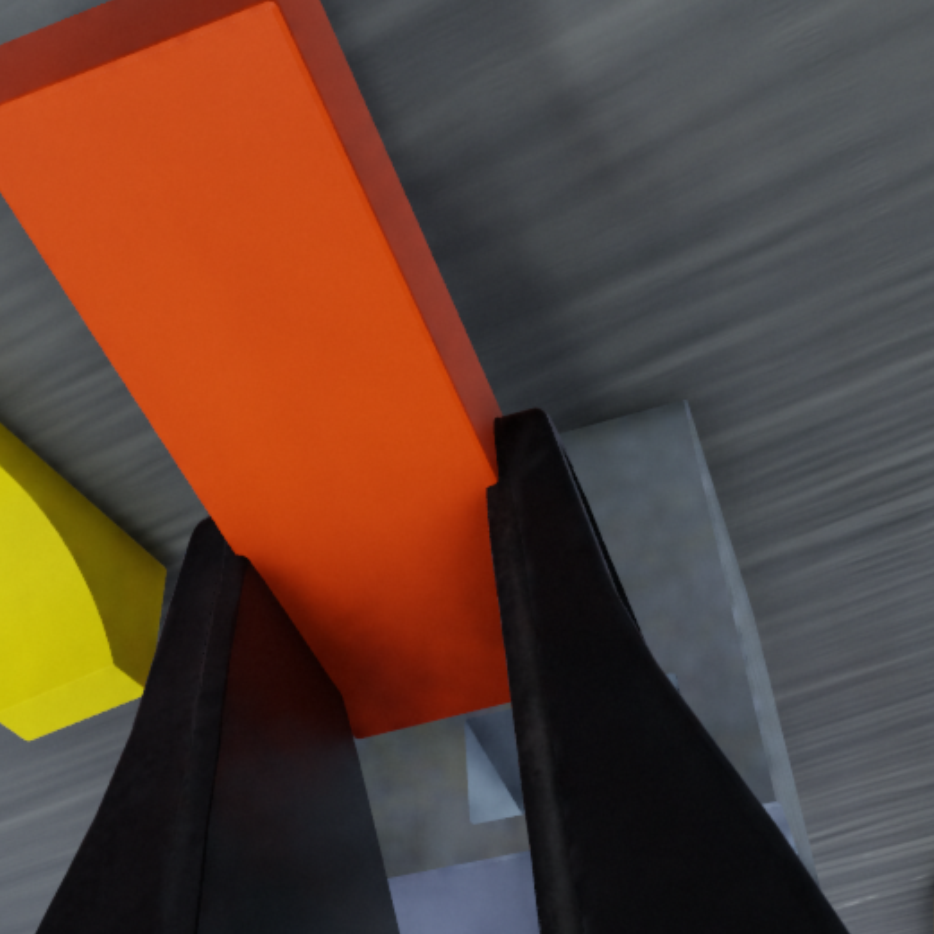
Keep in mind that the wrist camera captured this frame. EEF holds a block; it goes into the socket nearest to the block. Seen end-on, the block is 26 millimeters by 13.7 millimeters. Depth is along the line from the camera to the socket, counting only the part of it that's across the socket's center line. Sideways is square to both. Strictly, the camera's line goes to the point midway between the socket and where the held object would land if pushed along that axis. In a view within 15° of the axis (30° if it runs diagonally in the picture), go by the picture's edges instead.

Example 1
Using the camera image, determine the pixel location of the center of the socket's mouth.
(574,747)

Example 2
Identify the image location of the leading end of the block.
(469,664)

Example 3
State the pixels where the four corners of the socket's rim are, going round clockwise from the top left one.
(464,719), (676,671), (696,778), (470,825)

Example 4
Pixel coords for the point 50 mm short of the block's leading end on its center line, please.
(272,299)

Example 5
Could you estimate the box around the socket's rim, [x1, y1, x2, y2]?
[464, 671, 696, 825]

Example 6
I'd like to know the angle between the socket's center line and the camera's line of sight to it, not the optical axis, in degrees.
34 degrees

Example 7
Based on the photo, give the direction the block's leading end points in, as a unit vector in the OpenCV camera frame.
[0.37, 0.71, 0.60]

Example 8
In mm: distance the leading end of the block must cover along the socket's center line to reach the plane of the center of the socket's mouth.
25.4 mm

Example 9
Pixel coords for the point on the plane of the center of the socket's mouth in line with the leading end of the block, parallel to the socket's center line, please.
(536,782)

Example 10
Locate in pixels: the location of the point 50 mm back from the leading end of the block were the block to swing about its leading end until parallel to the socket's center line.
(278,329)

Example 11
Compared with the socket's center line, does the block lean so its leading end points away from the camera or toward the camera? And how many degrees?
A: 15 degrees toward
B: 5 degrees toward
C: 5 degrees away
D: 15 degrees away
B

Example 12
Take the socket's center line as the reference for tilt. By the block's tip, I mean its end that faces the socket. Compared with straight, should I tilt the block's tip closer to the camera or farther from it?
Farther from the camera.

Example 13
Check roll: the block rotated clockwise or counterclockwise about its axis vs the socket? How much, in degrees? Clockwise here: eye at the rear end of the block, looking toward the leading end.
Counterclockwise, 1 degree

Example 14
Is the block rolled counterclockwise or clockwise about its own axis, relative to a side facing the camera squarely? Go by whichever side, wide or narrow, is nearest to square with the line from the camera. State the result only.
Clockwise

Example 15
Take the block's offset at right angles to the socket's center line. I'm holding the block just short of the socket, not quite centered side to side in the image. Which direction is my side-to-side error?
Leftward.

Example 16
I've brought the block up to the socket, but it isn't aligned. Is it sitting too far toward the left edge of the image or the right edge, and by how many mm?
The left edge, 6.0 mm

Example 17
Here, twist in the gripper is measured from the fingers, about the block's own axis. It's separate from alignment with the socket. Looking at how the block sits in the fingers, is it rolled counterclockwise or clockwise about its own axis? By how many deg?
Counterclockwise, 1 degree

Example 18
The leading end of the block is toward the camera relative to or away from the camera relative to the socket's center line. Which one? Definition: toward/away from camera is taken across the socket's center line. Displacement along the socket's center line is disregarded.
Toward

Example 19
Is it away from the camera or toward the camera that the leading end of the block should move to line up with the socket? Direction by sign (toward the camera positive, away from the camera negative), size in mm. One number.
-1.8
